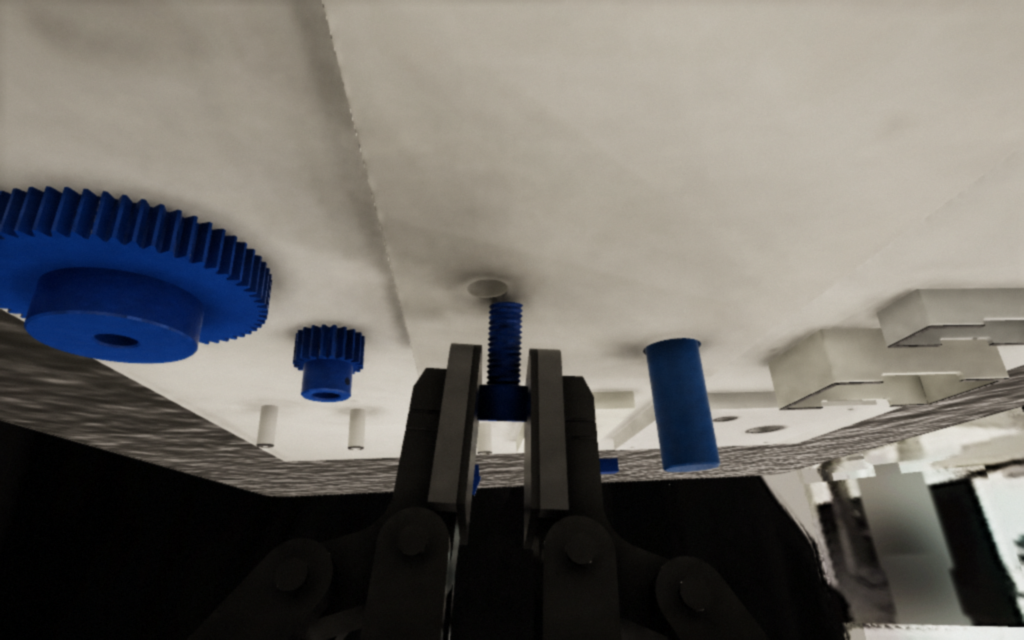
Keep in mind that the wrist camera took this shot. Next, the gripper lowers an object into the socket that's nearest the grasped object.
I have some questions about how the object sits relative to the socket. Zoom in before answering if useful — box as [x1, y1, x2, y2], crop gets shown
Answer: [400, 270, 590, 460]
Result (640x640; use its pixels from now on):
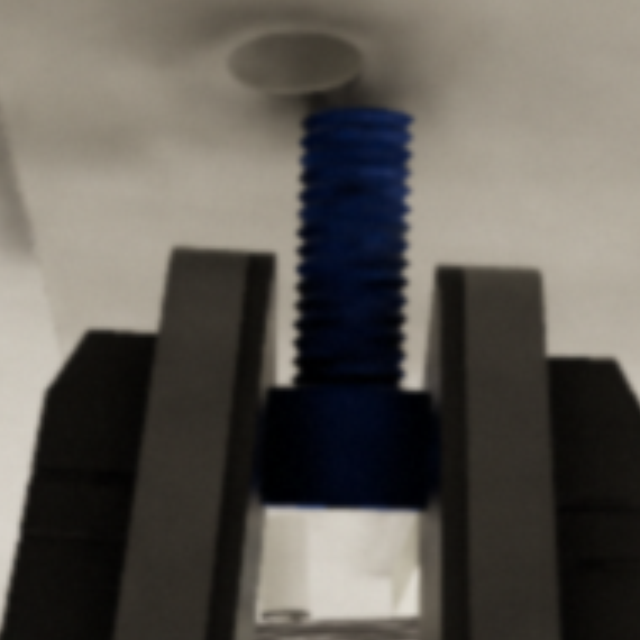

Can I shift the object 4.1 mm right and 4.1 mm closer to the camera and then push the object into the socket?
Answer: Not yet. That move goes the wrong way. Swing the object's tail end 4.3 deg right and 12.9 deg closer to the camera, pivoting on its leading end. Shift the object 4.1 mm left and 4.1 mm closer to the camera. Then slide it straight in.
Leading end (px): (357, 117)
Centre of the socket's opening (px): (294, 66)
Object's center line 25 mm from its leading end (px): (345, 485)
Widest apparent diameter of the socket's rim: 134 px
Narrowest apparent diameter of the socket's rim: 59 px
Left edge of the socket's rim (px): (227, 68)
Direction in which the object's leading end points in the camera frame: [0.03, -0.98, 0.17]
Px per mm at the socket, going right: 14.9
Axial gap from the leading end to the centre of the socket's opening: 2.2 mm
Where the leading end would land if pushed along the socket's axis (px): (355, 89)
